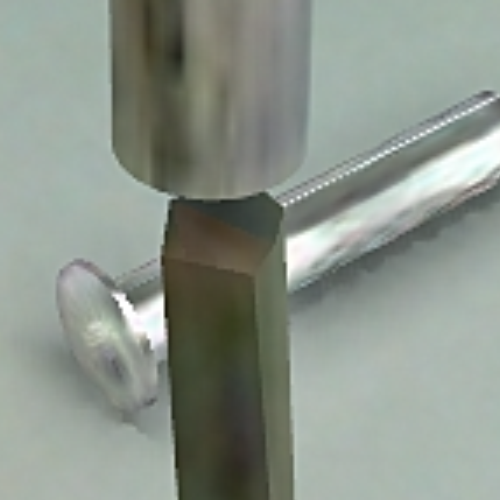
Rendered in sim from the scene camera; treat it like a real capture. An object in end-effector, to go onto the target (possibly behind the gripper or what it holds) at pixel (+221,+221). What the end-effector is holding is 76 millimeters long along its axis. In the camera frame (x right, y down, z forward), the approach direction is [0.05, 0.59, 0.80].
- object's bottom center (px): (210, 141)
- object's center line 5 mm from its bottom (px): (211, 73)
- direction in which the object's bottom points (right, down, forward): [-0.03, 0.70, 0.72]
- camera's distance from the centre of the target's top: 20.6 cm
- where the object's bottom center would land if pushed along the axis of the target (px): (218, 227)
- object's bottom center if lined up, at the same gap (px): (212, 135)

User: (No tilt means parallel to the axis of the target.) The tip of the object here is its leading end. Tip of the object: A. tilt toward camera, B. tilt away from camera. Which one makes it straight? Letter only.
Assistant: B

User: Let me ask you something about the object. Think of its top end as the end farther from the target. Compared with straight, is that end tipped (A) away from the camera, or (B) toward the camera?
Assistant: A

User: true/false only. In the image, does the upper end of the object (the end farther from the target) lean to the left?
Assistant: false

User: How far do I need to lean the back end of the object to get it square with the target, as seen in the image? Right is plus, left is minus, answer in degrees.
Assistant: -5°
